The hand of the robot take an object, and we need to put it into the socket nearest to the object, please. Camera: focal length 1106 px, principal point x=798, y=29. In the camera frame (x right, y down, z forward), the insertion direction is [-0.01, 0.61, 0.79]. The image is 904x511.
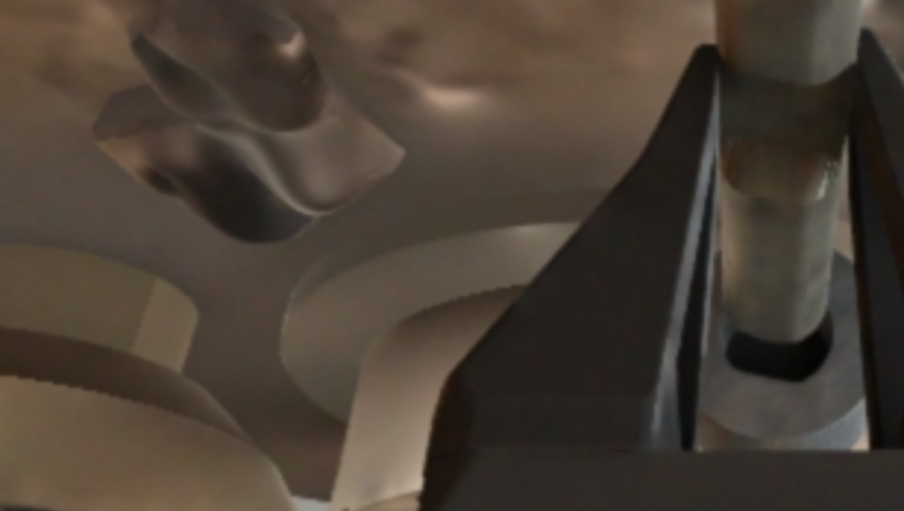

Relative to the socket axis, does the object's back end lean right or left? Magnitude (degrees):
1.3 degrees right
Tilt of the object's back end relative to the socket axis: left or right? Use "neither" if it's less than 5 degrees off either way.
neither
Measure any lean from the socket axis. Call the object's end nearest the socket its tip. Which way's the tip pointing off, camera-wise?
Toward the camera.
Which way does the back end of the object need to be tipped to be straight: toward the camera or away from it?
The back end needs to be tipped toward the camera.
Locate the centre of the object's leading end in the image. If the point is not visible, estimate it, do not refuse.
x=774, y=300
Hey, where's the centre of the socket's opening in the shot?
x=776, y=330
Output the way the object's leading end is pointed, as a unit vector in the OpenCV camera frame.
[-0.04, 0.65, 0.76]
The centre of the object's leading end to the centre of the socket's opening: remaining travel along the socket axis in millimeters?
10.3 mm
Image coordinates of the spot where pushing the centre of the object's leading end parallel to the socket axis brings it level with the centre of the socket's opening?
x=775, y=322
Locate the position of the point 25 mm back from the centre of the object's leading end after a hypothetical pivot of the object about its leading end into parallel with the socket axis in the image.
x=774, y=241
